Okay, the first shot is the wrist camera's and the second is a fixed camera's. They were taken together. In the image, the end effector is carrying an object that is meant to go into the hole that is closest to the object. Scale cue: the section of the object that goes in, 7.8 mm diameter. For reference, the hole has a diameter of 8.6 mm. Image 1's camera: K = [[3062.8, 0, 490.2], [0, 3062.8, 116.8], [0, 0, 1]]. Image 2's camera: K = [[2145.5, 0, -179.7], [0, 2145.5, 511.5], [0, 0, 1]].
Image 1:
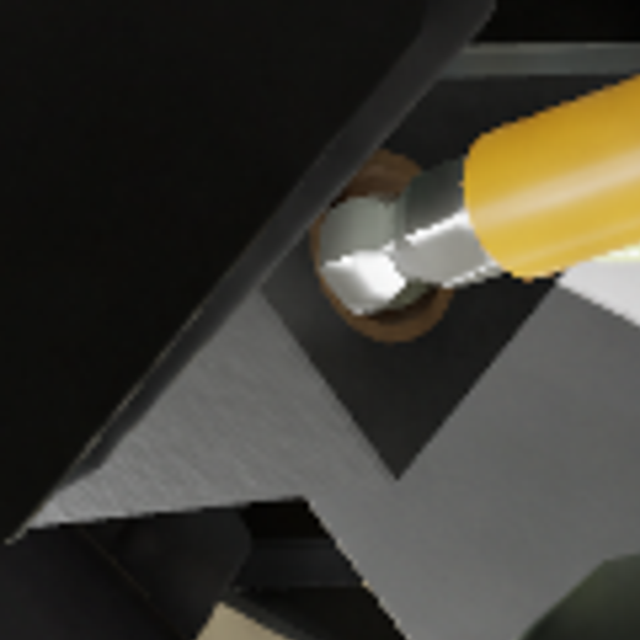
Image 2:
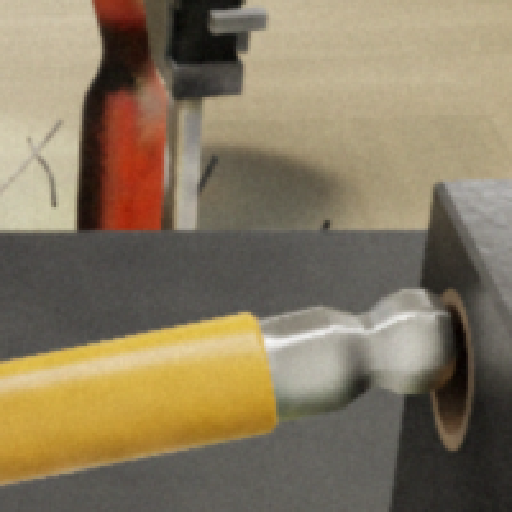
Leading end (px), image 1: (346, 263)
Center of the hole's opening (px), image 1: (386, 246)
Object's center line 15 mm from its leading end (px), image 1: (562, 186)
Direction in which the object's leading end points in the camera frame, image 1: [-0.74, 0.28, 0.61]
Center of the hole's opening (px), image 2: (450, 369)
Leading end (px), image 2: (448, 334)
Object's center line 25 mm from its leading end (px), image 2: (52, 414)
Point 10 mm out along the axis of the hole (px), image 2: (293, 374)
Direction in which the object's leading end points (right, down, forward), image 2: [0.97, -0.19, -0.12]
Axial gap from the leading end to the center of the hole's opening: 0.9 mm
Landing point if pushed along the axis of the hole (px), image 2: (463, 334)
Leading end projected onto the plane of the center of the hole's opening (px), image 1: (336, 265)
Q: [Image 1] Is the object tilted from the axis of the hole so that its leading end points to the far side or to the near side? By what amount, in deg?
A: Near side, 8.8°
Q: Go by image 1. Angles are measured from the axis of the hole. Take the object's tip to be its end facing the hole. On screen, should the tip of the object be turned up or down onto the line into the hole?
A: up
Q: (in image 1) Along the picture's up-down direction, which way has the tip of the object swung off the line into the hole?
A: Downward
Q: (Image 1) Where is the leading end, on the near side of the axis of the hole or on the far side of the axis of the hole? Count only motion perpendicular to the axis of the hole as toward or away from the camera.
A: Near side
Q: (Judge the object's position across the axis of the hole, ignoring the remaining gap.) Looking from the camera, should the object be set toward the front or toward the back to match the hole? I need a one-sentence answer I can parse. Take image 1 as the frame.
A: It should be set toward the back.
